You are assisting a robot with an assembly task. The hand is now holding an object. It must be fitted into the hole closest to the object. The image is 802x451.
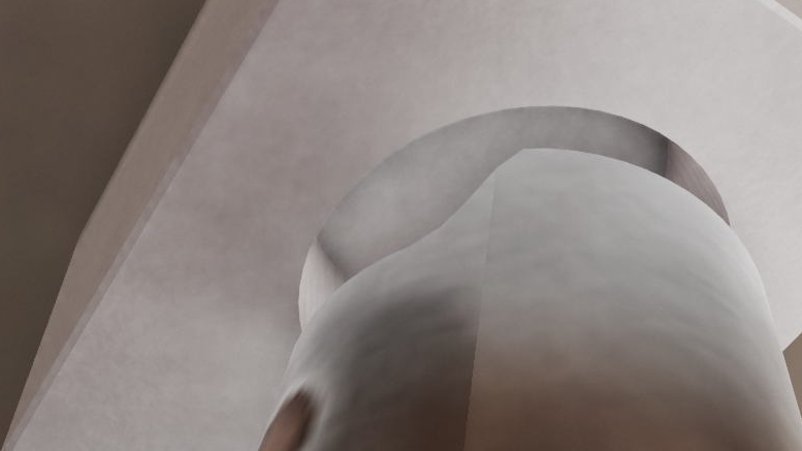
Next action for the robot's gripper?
Tilt the object's tail end 12° right and 3° away from the camera, pivoting on its leading end. Move the object 3.4 mm away from the camera. Then guide it straight in.
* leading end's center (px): [539, 341]
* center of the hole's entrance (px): [523, 297]
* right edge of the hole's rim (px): [732, 237]
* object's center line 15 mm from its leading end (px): [536, 423]
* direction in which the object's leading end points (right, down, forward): [0.04, -0.52, 0.85]
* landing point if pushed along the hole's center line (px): [522, 281]
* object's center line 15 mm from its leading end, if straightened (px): [562, 422]
